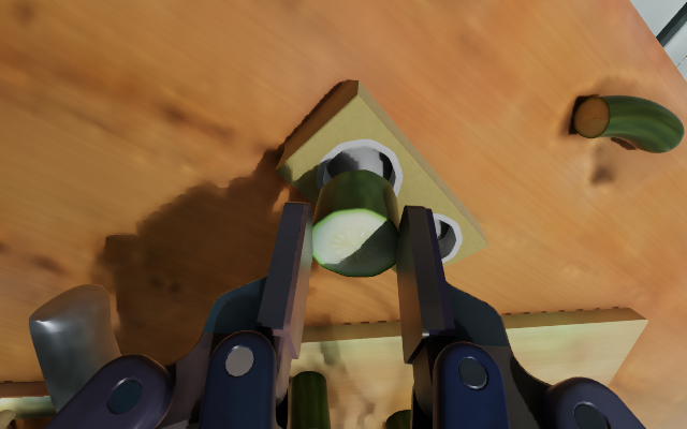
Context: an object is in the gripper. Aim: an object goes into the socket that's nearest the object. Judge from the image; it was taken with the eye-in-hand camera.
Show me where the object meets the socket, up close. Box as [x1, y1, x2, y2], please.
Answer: [300, 120, 480, 300]
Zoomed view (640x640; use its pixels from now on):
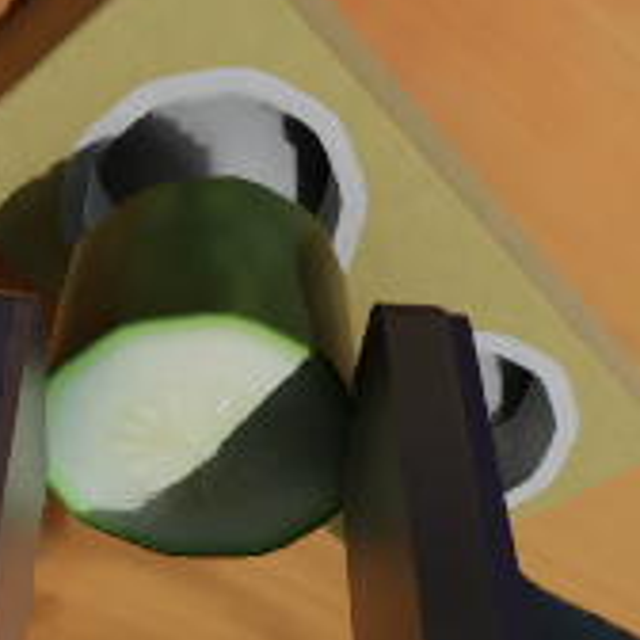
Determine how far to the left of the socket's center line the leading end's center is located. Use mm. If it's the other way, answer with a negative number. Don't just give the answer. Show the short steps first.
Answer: Leading end at [206, 302], socket at [213, 212]
Gap along the axis ≈ 22.7 mm
Pushed straight in, it lands at [210, 193]
Its miss has a component of 3.3 px to the left
Scale that way ≈ 7.99 px/mm
Offset = 3.3 / 7.99 = 0.4 mm
Final answer: 0.4
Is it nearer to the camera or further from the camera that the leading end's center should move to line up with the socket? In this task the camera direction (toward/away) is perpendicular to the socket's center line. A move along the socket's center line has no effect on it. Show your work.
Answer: Leading end at [206, 302], socket at [213, 212]
Gap along the axis ≈ 22.7 mm
Pushed straight in, it lands at [210, 193]
Its miss has a component of 18.5 px nearer to the camera
Scale that way ≈ 6.87 px/mm
Offset = 18.5 / 6.87 = 2.7 mm
Final answer: Further
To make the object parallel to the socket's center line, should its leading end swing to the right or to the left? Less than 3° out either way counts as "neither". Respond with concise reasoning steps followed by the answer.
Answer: Leading end at [206, 302]
20 mm back along its center line: [197, 427]
If it were straight, that would be at [201, 430]
The difference has a component of 3.6 px to the left
At about 10.75 px/mm, that's 3.6 / 10.75 = 0.3 mm
Its rear end leans asin(0.3 / 20) = 1° that way, so its leading end points to the right
Final answer: neither
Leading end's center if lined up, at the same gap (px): [209, 322]
